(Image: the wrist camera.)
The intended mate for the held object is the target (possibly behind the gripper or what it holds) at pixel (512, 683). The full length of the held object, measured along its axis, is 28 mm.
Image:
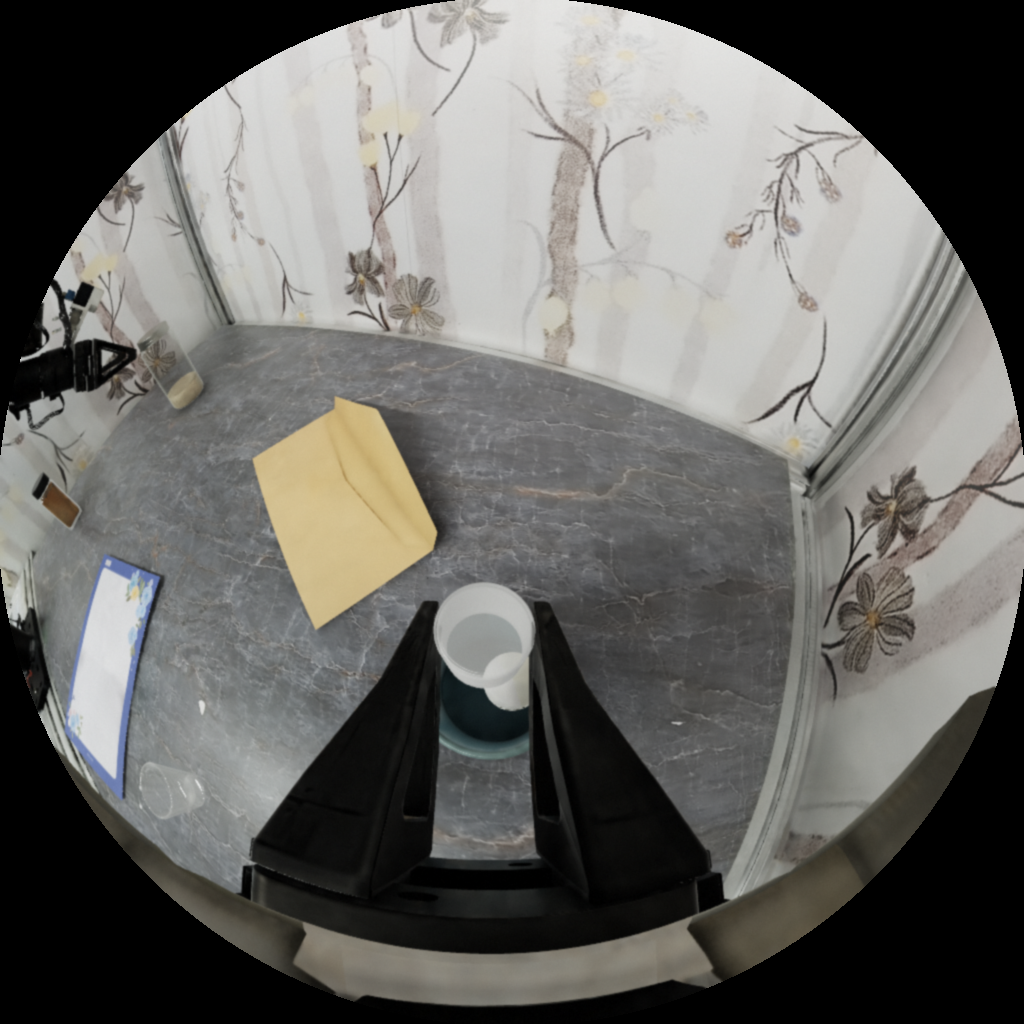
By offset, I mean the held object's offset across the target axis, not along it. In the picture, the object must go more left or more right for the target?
More right
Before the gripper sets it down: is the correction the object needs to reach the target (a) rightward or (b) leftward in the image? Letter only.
a
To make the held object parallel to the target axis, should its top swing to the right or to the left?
Left
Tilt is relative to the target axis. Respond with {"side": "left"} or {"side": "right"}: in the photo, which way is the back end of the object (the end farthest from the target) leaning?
{"side": "right"}
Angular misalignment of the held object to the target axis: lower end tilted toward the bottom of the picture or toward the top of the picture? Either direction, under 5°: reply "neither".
neither
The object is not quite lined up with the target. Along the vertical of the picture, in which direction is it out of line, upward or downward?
Upward
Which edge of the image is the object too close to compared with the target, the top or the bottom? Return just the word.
top
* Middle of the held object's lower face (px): (484, 649)
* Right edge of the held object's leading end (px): (524, 649)
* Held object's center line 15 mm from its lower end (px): (484, 639)
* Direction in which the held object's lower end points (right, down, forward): [-0.07, 0.54, 0.84]
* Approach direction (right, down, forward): [-0.01, 0.54, 0.84]
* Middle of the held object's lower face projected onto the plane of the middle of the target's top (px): (488, 661)
